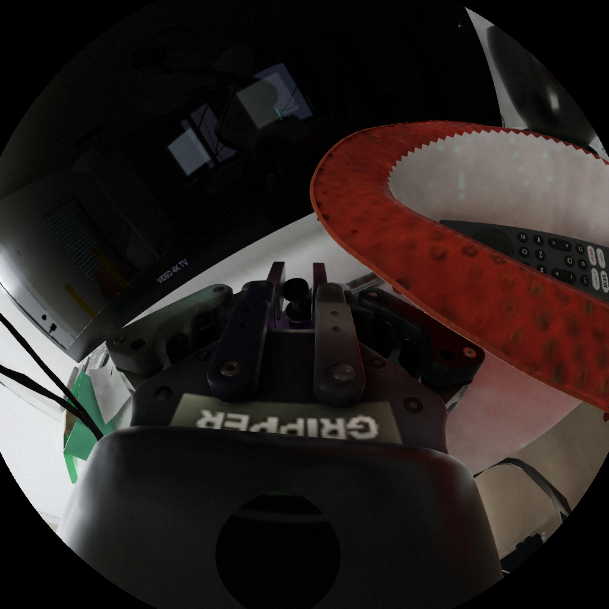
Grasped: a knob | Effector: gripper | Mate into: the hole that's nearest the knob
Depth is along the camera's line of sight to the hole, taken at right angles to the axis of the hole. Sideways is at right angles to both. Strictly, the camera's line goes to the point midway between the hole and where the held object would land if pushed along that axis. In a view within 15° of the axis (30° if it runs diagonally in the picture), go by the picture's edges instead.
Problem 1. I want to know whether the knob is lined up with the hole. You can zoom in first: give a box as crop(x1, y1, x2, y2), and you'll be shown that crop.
crop(250, 250, 350, 350)
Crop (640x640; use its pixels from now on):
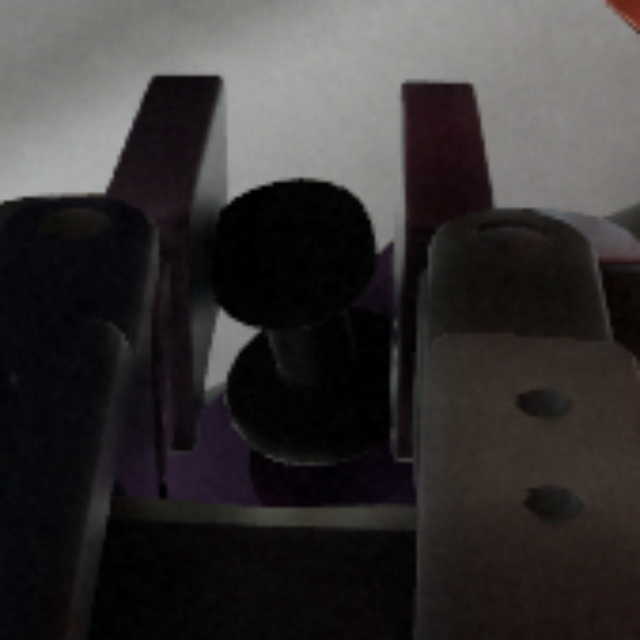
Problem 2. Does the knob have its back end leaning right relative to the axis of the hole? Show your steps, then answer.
Leading end at [326, 393]
20 mm back along its center line: [287, 247]
If it were straight, that would be at [229, 267]
The difference has a component of 58.1 px right
At about 10.87 px/mm, that's 58.1 / 10.87 = 5.3 mm
Its back end leans asin(5.3 / 20) = 15° that way, so its leading end points left
Answer: yes
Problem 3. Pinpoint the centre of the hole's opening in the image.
[342, 432]
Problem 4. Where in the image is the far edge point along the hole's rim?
[299, 375]
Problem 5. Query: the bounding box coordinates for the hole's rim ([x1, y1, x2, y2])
[249, 347, 440, 523]
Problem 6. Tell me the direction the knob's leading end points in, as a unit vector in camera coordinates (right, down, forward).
[0.17, 0.69, 0.70]
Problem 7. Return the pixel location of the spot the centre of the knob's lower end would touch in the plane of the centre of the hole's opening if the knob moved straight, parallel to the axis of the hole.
[345, 418]
